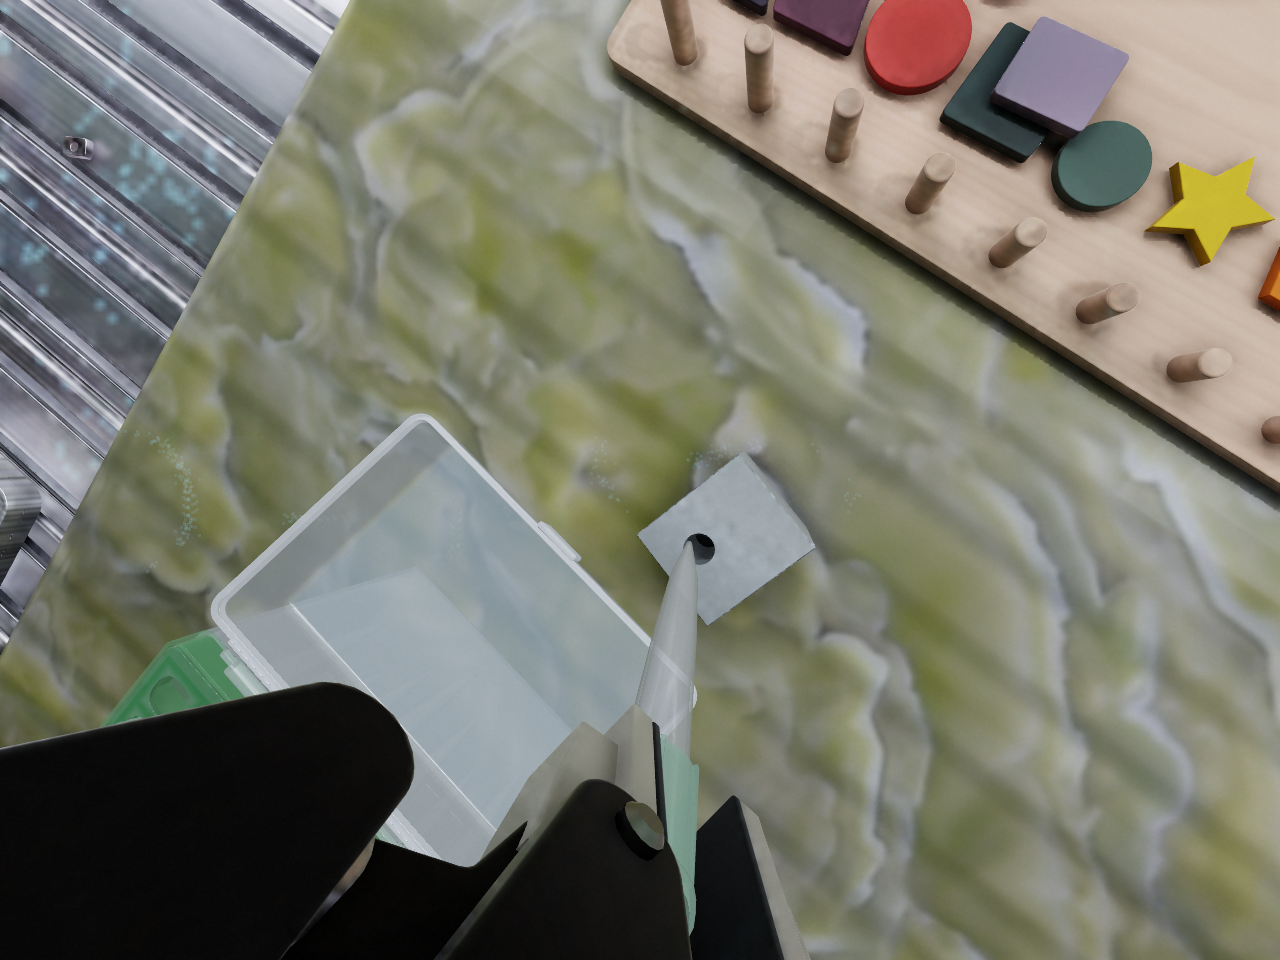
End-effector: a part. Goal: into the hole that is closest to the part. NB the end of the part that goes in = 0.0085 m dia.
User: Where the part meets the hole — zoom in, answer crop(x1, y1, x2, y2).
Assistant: crop(640, 490, 740, 590)
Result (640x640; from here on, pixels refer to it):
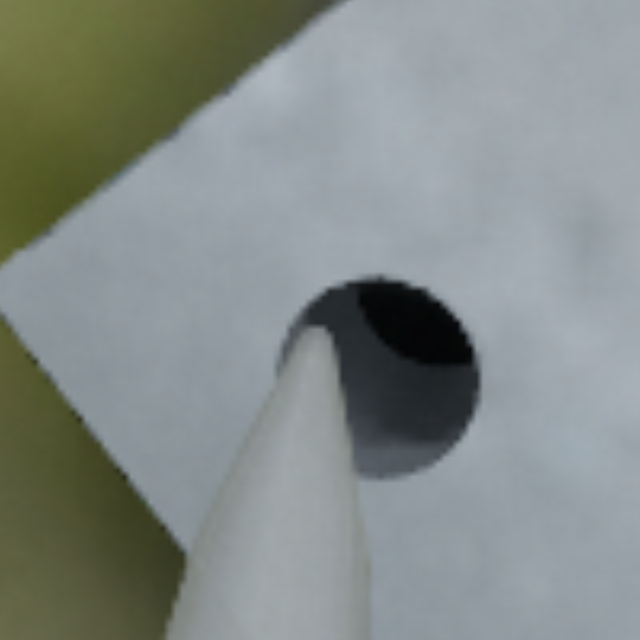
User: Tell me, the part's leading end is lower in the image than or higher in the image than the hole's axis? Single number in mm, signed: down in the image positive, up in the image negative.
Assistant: -3
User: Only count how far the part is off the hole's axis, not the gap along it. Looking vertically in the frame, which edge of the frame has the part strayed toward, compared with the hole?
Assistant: The top edge
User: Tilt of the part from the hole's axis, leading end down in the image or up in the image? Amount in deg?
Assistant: 7° up
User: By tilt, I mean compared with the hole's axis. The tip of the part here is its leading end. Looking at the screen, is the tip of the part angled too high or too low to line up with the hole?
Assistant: Too high
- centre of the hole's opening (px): (377, 378)
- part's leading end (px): (315, 344)
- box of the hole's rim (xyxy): [276, 277, 480, 479]
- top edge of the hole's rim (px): (378, 277)
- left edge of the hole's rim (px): (276, 375)
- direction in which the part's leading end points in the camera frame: [0.12, -0.19, 0.97]
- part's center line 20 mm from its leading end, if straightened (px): (265, 406)
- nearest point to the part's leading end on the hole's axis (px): (367, 394)
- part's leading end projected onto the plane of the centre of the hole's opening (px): (327, 329)
